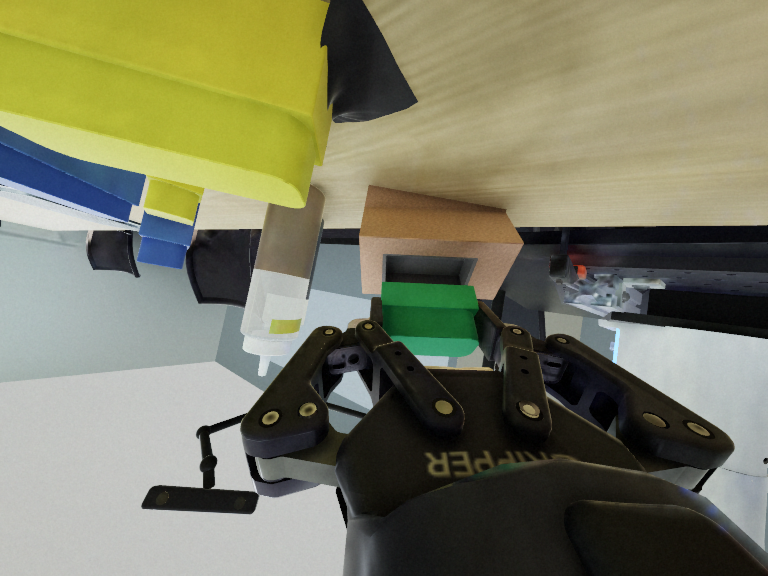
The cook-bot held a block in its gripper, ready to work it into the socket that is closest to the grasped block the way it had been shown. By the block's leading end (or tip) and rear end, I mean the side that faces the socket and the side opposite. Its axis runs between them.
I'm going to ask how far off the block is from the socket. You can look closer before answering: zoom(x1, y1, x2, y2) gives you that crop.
zoom(310, 200, 480, 370)
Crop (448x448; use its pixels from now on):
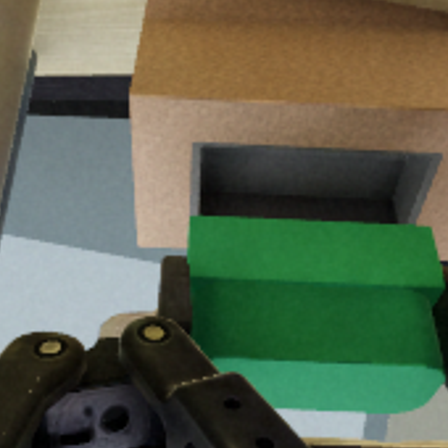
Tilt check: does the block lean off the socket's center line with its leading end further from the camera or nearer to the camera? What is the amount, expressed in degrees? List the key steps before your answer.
If it were straight, the block would be seen about 49° from end-on
It's seen about 55° from end-on
Its rear end leans 55 - 49 = 6° further from the camera, so its leading end points nearer to the camera
Final answer: nearer, 6 deg
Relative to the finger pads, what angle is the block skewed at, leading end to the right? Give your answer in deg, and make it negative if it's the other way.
1
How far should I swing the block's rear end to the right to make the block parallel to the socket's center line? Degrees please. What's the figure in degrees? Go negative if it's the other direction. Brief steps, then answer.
Leading end at (301, 255)
30 mm back along its center line: (309, 354)
If it were straight, that would be at (310, 347)
The difference has a component of 1.6 px to the left
At about 4.12 px/mm, that's 1.6 / 4.12 = 0.4 mm
Its rear end leans asin(0.4 / 30) = 1° that way, so its leading end points to the right
Final answer: 1
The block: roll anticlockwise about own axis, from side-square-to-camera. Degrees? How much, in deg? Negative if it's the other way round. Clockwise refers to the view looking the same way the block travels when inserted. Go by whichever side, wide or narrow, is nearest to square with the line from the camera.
-12
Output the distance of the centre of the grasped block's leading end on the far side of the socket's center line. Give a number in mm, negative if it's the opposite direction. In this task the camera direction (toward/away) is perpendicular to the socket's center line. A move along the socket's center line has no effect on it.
1.1
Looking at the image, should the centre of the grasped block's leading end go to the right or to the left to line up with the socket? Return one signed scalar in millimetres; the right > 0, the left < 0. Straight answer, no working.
3.8
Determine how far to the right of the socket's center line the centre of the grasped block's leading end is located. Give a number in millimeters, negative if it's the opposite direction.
-3.8
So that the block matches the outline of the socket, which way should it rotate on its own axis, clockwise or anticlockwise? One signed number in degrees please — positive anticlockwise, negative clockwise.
0
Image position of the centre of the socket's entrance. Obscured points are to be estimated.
(307, 194)
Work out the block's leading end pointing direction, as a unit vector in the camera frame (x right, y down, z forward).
[0.03, -0.79, 0.61]
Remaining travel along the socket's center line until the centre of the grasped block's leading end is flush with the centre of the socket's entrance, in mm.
22.9 mm
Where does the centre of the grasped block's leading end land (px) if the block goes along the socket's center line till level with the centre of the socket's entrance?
(295, 198)
